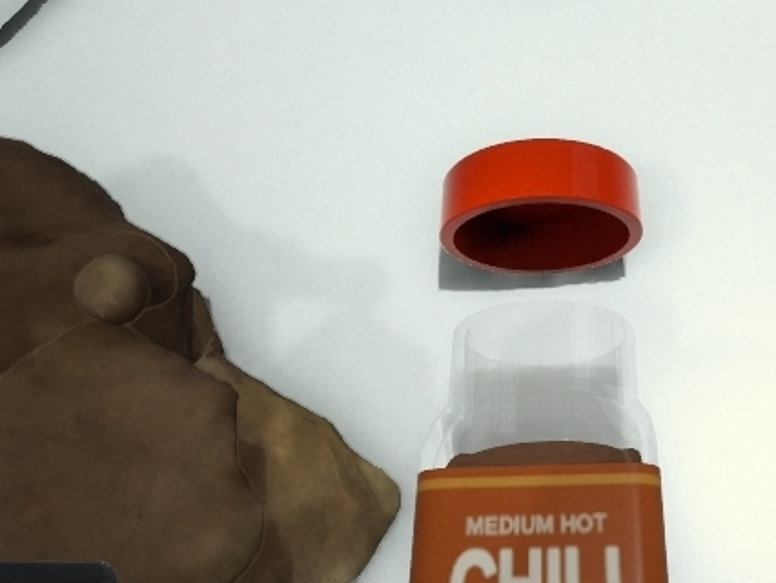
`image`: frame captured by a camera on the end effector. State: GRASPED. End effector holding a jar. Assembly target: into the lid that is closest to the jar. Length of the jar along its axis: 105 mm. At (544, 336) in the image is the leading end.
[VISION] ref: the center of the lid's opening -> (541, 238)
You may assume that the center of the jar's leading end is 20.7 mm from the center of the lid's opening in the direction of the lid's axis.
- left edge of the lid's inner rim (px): (452, 241)
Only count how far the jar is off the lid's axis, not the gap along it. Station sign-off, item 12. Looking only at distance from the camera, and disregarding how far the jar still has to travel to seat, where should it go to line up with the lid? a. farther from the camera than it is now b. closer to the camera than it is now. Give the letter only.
b
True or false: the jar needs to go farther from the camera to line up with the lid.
False
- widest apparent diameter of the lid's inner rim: 178 px
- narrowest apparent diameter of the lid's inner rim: 66 px
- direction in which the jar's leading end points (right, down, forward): [-0.01, -0.83, 0.56]
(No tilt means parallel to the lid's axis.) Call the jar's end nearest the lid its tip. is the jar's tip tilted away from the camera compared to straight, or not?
yes
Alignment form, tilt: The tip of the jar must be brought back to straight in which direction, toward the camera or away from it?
The tip must be brought back 6° toward the camera.
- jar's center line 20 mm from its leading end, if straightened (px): (546, 436)
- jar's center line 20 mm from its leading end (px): (544, 434)
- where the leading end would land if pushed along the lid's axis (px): (542, 243)
